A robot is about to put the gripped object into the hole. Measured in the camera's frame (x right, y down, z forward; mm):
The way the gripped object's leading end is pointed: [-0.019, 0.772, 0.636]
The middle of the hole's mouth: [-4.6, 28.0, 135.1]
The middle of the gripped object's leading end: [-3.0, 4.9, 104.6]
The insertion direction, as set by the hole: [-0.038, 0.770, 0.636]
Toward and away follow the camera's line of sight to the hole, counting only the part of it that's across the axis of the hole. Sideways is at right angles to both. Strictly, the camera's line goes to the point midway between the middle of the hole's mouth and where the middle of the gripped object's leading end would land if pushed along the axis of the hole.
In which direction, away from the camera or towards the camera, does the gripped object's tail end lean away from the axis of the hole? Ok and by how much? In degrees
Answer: 0°
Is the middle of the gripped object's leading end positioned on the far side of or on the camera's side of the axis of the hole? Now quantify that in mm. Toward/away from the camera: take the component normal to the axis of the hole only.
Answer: Camera's side, 8.8 mm
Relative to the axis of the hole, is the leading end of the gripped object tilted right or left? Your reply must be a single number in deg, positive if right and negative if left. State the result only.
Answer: 1
